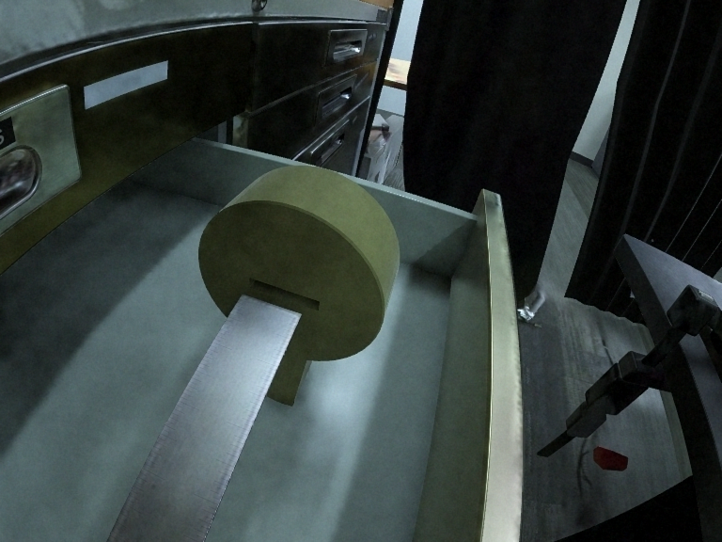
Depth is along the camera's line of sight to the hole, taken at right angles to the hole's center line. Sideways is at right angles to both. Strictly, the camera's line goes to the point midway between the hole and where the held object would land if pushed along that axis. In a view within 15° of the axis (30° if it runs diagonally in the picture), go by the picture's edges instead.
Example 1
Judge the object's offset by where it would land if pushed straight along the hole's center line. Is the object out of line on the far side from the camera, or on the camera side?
On the far side from the camera, 5.1 mm.
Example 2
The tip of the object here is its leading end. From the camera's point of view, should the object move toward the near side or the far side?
Toward the near side.
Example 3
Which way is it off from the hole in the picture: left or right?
Left
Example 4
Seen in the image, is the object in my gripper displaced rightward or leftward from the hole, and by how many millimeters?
Leftward, 1.7 mm
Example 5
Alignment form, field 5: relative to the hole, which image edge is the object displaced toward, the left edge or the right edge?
Left edge
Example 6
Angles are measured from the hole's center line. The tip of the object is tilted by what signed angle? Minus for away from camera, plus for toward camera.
+1.5°
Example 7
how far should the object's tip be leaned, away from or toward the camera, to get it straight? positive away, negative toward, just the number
+1.5°
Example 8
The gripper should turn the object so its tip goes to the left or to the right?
So the tip goes to the right.
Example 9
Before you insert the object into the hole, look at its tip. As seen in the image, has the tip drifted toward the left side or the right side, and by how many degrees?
The left side, 2.8 degrees
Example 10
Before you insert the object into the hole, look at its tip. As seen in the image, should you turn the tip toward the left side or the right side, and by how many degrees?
The right side, 2.8 degrees
